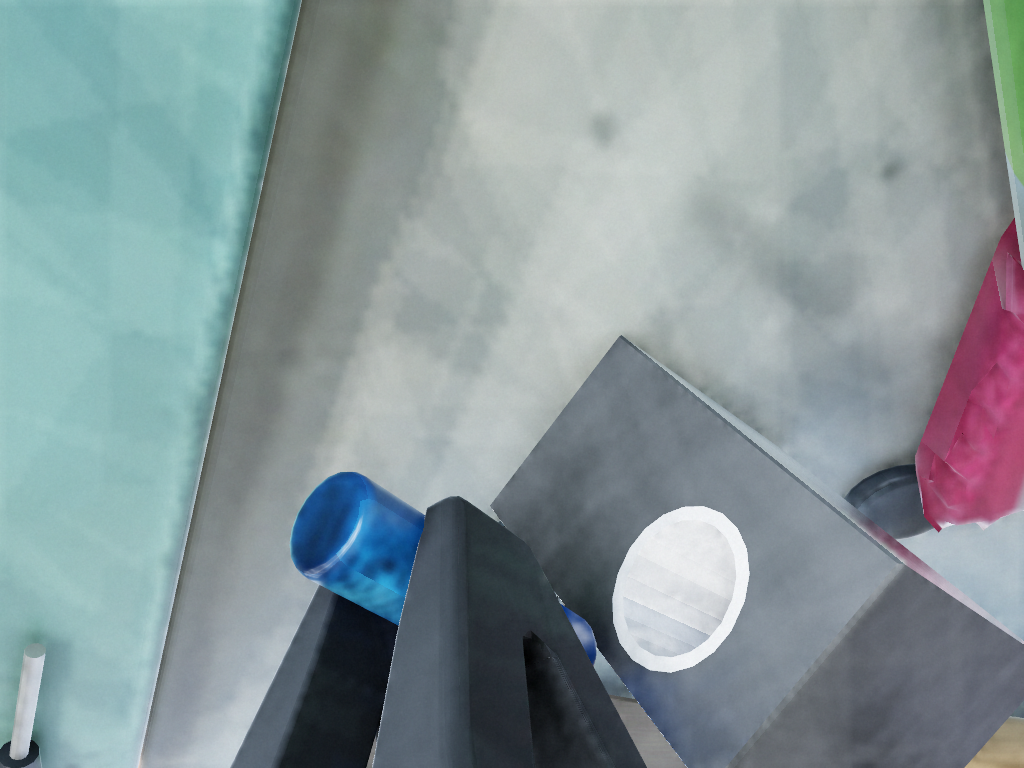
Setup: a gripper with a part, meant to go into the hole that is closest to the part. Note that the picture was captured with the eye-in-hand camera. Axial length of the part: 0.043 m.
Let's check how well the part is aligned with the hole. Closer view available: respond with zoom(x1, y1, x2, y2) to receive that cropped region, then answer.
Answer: zoom(240, 138, 870, 768)
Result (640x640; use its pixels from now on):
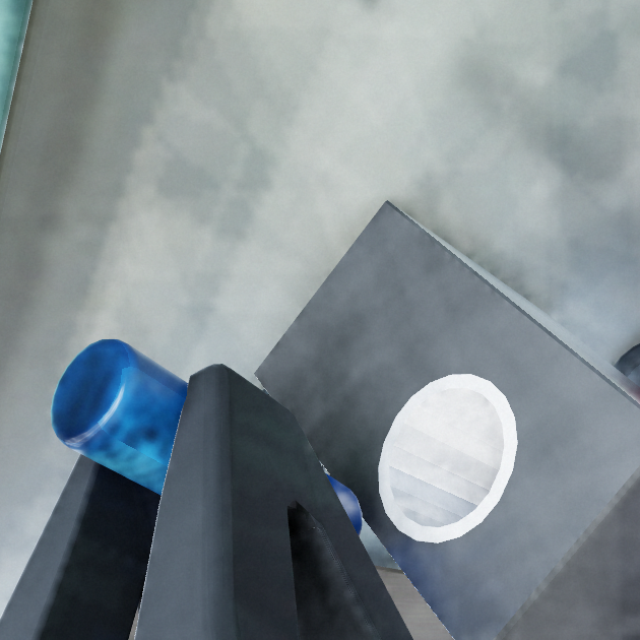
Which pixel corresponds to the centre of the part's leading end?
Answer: (329, 530)
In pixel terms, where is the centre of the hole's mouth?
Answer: (444, 455)
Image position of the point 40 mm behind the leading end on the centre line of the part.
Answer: (103, 403)
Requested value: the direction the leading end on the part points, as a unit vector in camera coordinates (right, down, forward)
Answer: [0.55, 0.48, 0.68]
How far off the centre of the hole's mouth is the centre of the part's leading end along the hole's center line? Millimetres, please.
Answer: 2.0 mm
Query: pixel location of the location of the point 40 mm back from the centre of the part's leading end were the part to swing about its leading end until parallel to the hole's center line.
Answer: (56, 429)
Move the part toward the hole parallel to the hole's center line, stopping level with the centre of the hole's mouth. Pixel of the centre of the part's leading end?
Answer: (340, 534)
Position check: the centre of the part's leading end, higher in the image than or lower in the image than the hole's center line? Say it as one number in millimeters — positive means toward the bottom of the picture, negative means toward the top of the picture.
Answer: 12.9
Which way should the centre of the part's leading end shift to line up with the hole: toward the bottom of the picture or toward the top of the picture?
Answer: Up
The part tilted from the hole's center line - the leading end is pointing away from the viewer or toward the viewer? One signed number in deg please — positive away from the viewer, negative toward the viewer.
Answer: 7.0
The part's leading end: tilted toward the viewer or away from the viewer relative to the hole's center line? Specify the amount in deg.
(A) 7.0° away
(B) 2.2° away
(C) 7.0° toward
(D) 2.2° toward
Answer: A
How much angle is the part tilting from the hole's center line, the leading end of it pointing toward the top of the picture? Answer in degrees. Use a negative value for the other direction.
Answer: -5.7
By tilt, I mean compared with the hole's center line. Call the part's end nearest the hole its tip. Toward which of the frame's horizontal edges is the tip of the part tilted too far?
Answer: Toward the bottom edge
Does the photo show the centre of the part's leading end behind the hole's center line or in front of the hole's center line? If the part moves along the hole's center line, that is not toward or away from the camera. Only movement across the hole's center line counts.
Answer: Behind
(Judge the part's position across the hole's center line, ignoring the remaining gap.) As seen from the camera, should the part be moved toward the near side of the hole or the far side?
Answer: near
